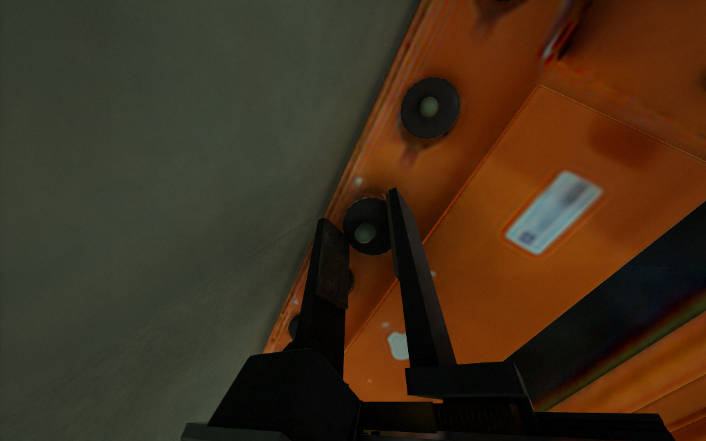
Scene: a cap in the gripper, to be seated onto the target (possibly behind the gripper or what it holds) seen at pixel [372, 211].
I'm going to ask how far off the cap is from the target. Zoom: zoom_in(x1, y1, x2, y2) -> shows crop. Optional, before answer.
zoom_in(330, 150, 440, 260)
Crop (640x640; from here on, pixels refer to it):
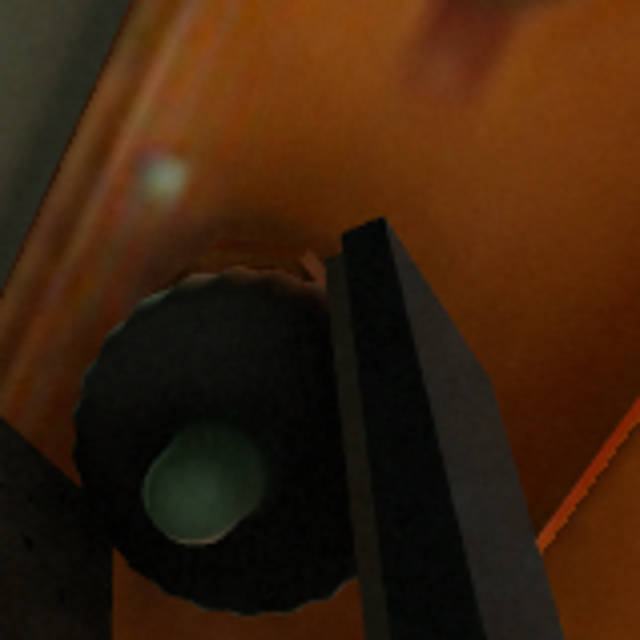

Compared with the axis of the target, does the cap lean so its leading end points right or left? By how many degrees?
right, 2.5°

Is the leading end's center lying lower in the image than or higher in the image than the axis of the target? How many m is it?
higher, 0.002 m

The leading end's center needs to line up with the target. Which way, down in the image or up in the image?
down

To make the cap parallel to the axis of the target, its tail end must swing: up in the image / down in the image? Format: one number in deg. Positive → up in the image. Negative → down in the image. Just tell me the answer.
-3.2
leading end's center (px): (254, 432)
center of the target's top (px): (243, 360)
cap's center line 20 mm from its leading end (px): (197, 490)
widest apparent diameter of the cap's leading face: 341 px
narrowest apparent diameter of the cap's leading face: 314 px
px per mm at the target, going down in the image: 7.4
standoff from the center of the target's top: 0.033 m
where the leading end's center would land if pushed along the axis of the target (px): (313, 348)
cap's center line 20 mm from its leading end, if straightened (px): (205, 502)
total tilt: 4.0°
